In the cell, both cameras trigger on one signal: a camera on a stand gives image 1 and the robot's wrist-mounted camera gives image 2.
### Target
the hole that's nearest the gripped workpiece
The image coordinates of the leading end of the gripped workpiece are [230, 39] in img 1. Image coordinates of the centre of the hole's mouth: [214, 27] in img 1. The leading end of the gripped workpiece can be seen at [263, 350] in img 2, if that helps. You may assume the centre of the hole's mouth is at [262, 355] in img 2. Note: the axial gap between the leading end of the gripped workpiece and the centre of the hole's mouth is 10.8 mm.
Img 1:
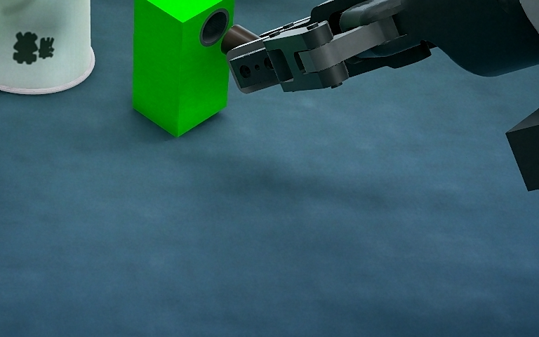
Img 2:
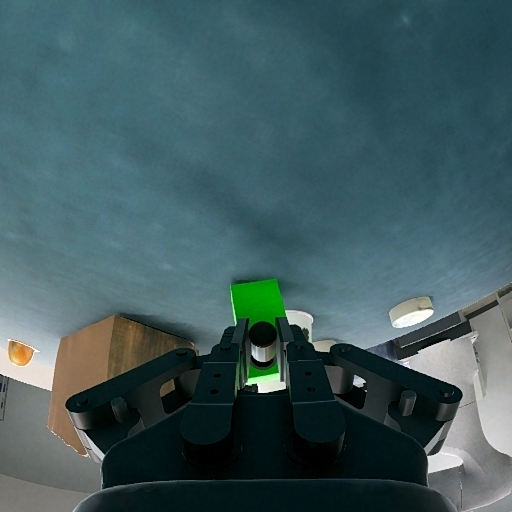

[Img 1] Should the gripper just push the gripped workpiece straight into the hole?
No. Swing the gripped workpiece's tail end 2 deg down in the image and 4 deg towards the camera, pivoting on its leading end. Move the gripped workpiece 1 mm up in the image and 1 mm towards the camera. Then push it straight in.
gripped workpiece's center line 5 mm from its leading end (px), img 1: [238, 43]
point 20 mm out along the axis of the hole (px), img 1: [244, 46]
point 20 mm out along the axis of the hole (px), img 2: [264, 347]
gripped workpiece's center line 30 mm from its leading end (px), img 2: [262, 335]
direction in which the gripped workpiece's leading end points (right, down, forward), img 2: [0.03, 0.57, 0.82]
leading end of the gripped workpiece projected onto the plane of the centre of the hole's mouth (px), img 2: [262, 354]
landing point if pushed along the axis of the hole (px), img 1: [214, 28]
